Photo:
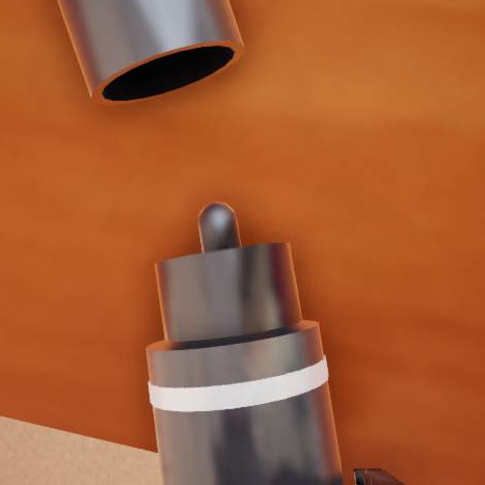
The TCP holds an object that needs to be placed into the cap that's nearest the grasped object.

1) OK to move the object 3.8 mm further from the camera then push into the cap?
Not yet. Swing the object's back end 11 deg to the right and 9 deg further from the camera, pivoting on its leading end. Then make that move, and push it straight in.
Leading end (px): (214, 202)
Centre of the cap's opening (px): (169, 75)
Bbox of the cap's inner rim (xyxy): [102, 45, 233, 100]
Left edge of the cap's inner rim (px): (103, 97)
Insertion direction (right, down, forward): [-0.32, -0.95, -0.04]
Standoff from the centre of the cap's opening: 17.8 mm
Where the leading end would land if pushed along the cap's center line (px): (168, 66)
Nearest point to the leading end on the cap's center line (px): (212, 202)
